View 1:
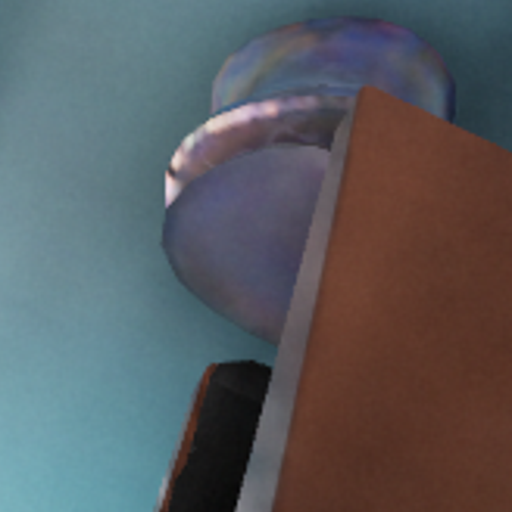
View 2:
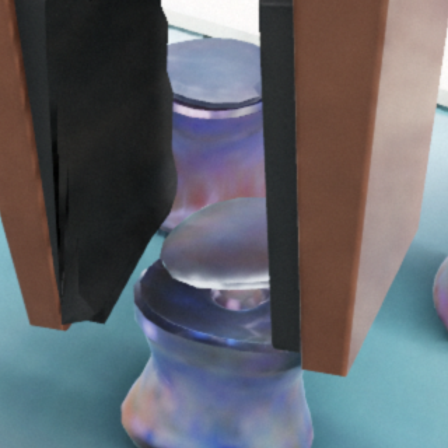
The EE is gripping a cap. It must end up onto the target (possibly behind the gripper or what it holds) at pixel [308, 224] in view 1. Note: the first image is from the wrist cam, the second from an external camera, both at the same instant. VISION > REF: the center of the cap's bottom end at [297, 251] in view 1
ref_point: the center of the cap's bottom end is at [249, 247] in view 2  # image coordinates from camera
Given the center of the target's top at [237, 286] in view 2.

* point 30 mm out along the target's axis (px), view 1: [235, 488]
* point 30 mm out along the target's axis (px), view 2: [272, 45]
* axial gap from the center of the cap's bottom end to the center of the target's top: 5.4 mm
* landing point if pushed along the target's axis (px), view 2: [243, 286]
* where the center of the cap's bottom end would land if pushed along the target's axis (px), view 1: [307, 216]

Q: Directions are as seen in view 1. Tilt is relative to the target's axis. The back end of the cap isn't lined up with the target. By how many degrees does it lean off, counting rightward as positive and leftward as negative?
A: -4.1°

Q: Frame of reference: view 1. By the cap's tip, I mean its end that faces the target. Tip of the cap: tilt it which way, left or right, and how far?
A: 4.1° to the left

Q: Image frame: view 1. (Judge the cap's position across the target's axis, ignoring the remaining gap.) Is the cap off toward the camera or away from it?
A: toward

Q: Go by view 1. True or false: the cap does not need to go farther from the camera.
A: False

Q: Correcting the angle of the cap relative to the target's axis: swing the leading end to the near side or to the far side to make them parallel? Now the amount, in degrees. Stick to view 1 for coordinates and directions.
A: far side, 8.2°

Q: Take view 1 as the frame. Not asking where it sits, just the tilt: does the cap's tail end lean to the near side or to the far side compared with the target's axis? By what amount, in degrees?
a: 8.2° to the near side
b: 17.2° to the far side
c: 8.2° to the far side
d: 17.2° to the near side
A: c

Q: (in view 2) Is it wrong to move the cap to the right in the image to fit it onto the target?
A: Yes
